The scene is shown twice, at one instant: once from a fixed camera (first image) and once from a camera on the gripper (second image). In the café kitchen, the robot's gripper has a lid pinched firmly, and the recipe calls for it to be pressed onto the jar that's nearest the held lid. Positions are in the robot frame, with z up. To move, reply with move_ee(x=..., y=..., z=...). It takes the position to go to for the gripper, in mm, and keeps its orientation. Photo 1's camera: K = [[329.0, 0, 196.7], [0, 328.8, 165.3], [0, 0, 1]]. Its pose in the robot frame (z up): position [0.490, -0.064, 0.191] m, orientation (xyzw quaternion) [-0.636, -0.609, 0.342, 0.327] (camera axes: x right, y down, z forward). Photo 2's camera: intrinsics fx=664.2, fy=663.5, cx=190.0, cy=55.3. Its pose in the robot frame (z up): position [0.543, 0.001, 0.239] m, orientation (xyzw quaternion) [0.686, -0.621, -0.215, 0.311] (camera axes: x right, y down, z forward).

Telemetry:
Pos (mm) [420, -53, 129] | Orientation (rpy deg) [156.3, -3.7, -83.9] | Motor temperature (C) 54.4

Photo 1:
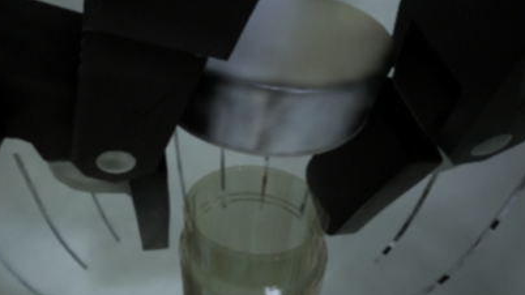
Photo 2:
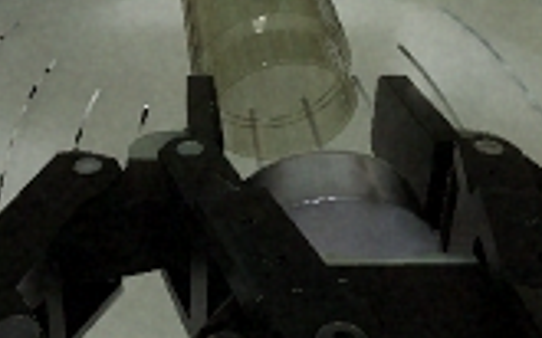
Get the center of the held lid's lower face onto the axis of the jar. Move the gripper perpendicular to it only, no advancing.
move_ee(x=419, y=-52, z=129)
